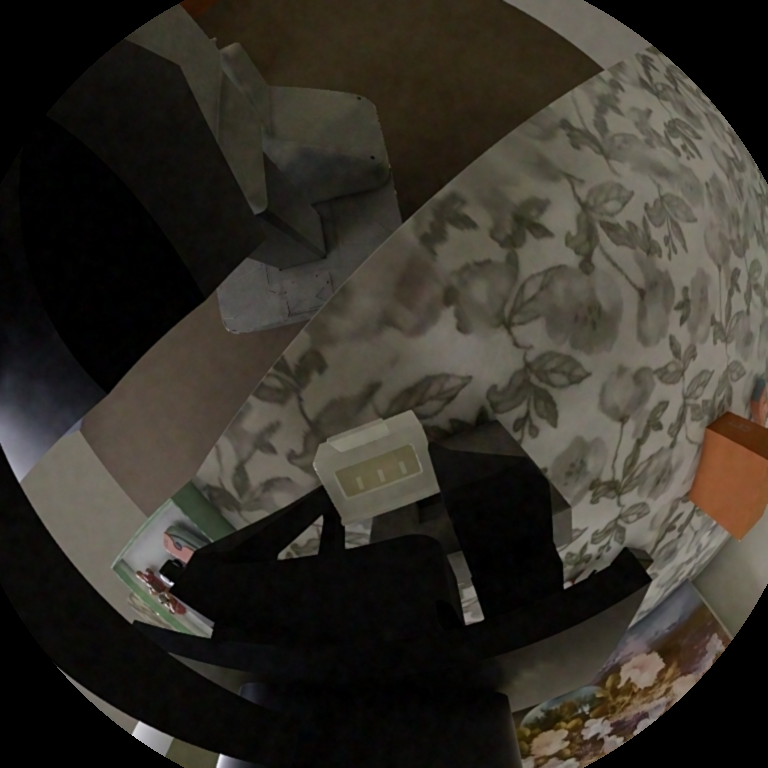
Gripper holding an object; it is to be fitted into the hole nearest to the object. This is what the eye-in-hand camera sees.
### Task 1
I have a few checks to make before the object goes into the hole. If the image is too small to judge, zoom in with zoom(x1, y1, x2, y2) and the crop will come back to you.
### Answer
zoom(230, 280, 600, 650)
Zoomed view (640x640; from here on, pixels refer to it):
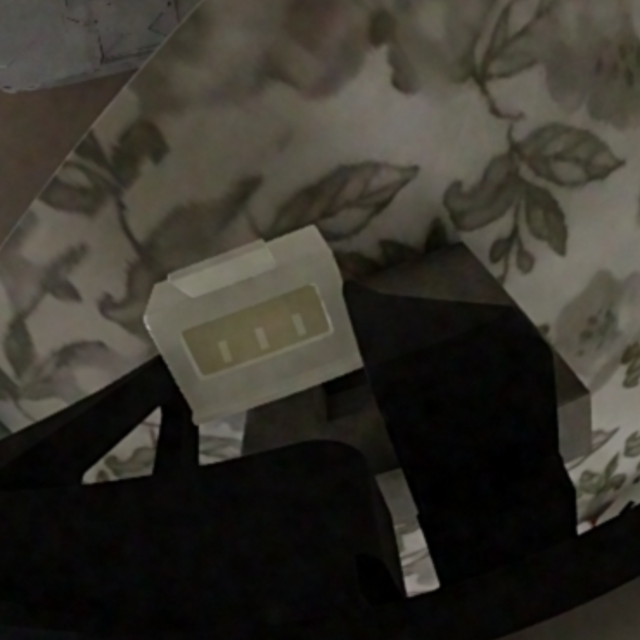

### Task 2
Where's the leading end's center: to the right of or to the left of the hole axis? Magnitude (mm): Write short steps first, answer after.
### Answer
Leading end at (278, 374), hole at (400, 366)
Gap along the axis ≈ 12.6 mm
Pushed straight in, it lands at (293, 407)
Its miss has a component of 115.2 px left
Scale that way ≈ 3.55 px/mm
Offset = 115.2 / 3.55 = 32.5 mm
Final answer: 32.5 mm left

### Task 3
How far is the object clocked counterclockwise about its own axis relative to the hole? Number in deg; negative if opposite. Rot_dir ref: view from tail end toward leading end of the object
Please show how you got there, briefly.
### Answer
Across its leading end, its midline runs from (196, 401) to (360, 342)
Matched to the hole, that would run from (198, 395) to (363, 348)
So it's rolled about 8° counterclockwise
Final answer: +8

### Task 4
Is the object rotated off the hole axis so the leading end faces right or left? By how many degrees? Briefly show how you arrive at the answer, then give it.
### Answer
Leading end at (278, 374)
30 mm back along its center line: (237, 281)
If it were straight, that would be at (236, 281)
The difference has a component of 1.1 px right
At about 3.92 px/mm, that's 1.1 / 3.92 = 0.3 mm
Its tail end leans asin(0.3 / 30) = 1° that way, so its leading end points left
Final answer: 1 degree left

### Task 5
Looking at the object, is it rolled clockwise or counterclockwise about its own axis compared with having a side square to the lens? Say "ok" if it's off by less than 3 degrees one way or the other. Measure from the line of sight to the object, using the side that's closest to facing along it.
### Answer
clockwise

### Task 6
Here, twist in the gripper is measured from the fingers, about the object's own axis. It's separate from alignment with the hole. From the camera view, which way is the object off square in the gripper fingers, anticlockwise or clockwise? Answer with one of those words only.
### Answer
anticlockwise

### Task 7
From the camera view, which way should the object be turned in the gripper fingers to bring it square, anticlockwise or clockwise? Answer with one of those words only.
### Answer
clockwise

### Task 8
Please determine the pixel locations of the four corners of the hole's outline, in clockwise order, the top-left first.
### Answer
(311, 367), (472, 311), (503, 360), (314, 425)

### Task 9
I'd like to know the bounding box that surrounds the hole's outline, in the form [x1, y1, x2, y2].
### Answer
[311, 311, 503, 425]

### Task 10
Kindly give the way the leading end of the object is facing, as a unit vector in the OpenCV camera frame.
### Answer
[0.35, 0.92, 0.19]

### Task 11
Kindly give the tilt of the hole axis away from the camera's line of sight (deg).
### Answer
54

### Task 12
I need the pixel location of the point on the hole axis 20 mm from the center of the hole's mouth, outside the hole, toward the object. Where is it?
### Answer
(381, 309)
